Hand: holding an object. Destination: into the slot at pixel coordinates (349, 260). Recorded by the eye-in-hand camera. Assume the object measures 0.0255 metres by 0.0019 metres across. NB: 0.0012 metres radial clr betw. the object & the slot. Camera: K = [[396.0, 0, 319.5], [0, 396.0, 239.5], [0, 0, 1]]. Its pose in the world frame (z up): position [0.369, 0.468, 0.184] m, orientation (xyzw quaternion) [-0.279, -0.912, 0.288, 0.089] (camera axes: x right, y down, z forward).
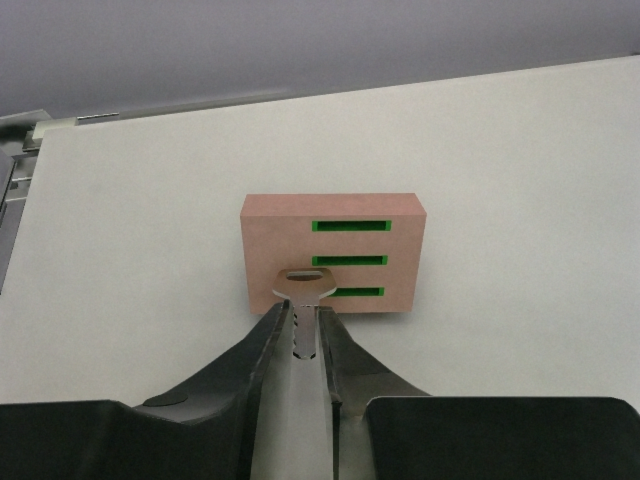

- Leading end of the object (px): [304, 269]
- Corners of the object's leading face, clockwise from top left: [280, 268], [329, 267], [329, 270], [280, 272]
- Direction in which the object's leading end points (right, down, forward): [-0.03, -0.48, 0.88]
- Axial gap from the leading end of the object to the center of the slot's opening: 3 mm
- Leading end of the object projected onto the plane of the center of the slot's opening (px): [304, 265]
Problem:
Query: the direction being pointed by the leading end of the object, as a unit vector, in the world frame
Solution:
[-0.48, -0.76, -0.44]
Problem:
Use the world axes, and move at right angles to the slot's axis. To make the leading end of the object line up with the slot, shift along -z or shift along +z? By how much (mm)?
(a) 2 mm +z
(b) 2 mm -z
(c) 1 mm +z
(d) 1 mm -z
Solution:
a
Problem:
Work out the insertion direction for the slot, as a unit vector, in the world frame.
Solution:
[-0.48, -0.77, -0.42]
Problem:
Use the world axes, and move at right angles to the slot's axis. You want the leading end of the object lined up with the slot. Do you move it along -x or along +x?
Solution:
-x
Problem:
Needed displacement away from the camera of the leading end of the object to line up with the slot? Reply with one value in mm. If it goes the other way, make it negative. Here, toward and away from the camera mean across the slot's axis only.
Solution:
-1
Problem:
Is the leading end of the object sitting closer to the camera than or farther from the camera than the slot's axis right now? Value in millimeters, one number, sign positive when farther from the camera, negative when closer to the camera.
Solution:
1
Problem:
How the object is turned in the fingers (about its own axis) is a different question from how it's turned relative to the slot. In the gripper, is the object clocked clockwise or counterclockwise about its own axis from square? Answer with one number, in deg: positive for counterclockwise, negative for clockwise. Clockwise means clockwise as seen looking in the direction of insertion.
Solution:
-0.8
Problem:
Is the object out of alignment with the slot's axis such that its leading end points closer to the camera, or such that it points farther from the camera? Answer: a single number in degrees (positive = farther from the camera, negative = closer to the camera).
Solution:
1.3
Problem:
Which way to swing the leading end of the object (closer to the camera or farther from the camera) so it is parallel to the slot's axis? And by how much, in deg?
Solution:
1.3° closer
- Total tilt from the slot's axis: 1.3°
